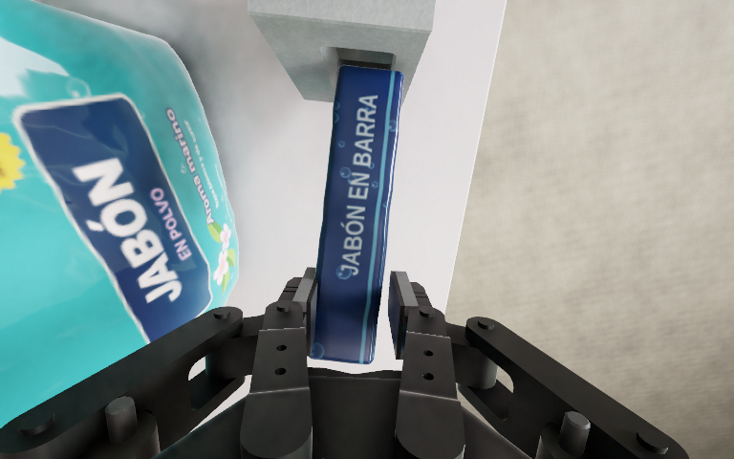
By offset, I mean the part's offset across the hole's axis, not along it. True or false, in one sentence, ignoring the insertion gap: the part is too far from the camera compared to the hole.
True, it is too far from the camera.
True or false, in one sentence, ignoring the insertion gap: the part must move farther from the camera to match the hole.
False, it must not move farther from the camera.
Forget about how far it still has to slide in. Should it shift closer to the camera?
Yes
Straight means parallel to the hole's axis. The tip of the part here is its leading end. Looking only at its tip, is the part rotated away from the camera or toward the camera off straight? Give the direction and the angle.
Away from the camera, 6°
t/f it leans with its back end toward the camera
true
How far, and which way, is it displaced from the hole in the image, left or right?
5.4 mm right
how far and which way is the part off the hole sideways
5.4 mm right
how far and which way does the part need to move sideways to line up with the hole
5.4 mm left
